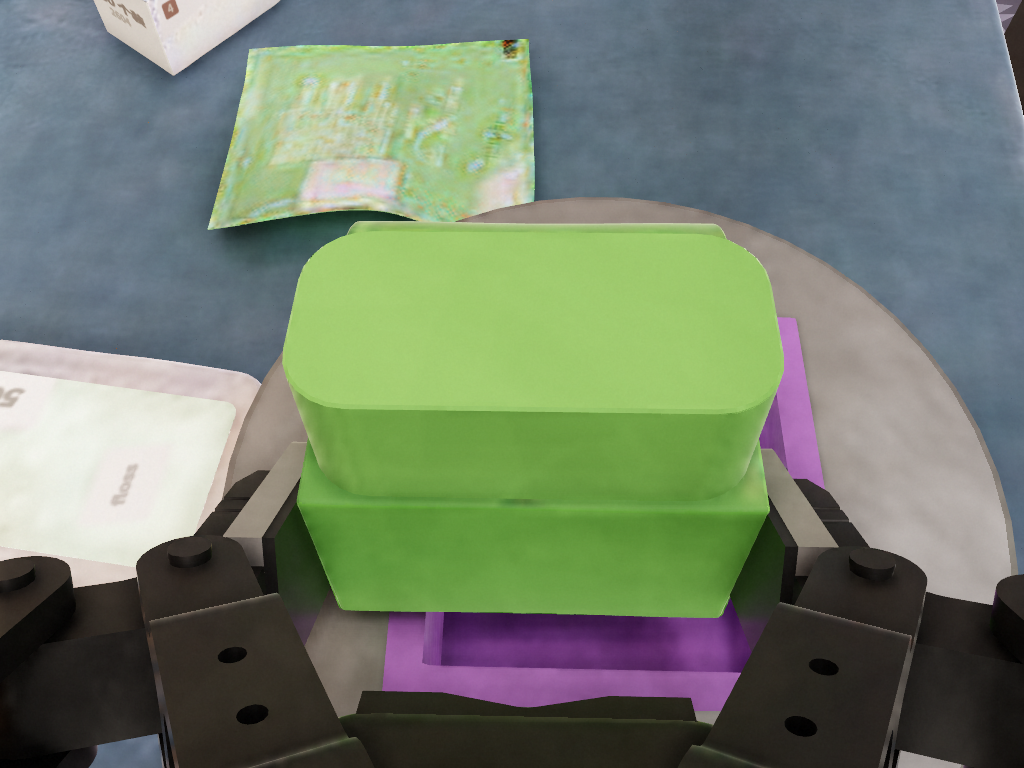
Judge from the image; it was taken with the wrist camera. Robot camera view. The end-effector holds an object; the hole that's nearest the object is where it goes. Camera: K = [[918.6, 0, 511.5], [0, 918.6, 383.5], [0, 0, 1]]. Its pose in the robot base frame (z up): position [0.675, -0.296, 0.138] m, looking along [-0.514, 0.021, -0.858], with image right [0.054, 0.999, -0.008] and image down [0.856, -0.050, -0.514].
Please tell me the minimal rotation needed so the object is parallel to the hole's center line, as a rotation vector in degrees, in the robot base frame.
[0, 5, 0]
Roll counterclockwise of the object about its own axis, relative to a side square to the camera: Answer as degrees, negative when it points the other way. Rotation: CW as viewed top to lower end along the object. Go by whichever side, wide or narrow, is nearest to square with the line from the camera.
-1
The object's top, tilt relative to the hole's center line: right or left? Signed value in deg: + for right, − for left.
-1
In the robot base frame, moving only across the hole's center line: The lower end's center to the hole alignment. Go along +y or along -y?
+y
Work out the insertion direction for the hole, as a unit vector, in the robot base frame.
[0.00, 0.00, -1.00]
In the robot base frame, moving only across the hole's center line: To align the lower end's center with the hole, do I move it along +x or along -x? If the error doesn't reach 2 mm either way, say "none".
+x
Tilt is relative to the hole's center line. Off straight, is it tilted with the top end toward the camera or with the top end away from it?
Top away
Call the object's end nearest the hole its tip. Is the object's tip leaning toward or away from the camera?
It's leaning toward the camera.
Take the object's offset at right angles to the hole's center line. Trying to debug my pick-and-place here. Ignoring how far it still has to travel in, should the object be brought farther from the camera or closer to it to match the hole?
Closer
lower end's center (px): [532, 451]
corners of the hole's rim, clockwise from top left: [445, 338], [769, 342], [817, 674], [422, 666]
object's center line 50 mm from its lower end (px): [533, 268]
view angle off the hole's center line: 25°
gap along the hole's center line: 5 mm
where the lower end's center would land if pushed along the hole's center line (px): [532, 463]
